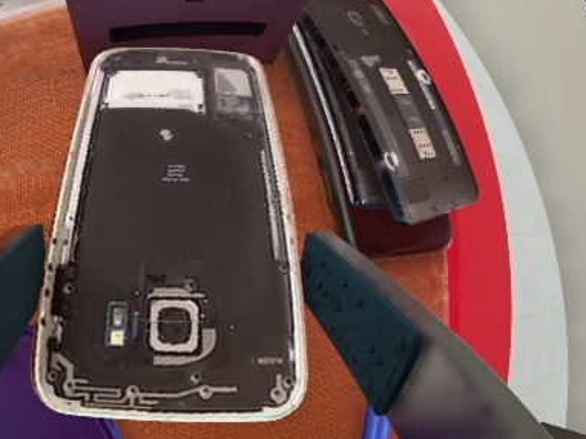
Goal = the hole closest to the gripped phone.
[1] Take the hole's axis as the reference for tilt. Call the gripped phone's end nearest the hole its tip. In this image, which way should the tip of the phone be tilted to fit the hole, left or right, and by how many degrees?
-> Left, 6 degrees
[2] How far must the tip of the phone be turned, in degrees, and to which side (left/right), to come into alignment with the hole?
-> 6 degrees, left
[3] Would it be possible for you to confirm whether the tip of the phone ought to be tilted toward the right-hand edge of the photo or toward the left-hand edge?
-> It ought to be tilted toward the left-hand edge.
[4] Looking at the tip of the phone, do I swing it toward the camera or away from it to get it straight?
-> Toward
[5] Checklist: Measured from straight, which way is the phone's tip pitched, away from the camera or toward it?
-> The tip is pitched 20° away from the camera.
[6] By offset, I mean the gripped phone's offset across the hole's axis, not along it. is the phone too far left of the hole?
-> yes
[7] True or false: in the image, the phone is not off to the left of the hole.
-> False
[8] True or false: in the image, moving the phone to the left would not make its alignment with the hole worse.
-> False
